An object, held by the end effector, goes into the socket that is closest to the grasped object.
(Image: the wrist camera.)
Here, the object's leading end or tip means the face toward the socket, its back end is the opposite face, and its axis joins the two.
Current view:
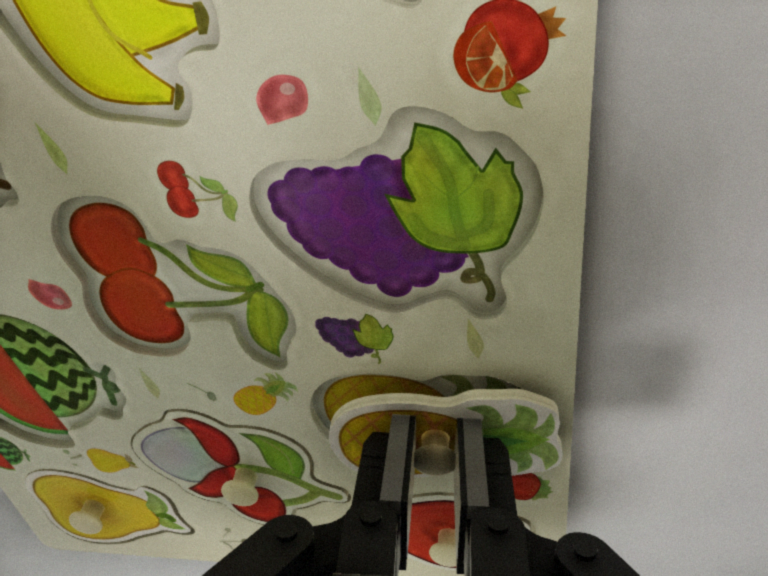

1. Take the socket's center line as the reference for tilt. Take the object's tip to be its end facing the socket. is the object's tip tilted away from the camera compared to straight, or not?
no
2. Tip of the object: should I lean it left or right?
Right.
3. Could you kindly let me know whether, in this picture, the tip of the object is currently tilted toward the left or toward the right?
The tip is tilted toward the left.
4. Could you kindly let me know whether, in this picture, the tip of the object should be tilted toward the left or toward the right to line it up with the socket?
The tip should be tilted toward the right.
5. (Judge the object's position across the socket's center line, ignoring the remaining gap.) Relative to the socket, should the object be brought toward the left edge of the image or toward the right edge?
It should be brought toward the left edge.
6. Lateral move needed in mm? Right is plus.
-7.5 mm
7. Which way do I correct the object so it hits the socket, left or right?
left
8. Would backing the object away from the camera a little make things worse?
No
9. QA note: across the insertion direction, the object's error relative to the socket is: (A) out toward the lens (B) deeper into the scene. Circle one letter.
A
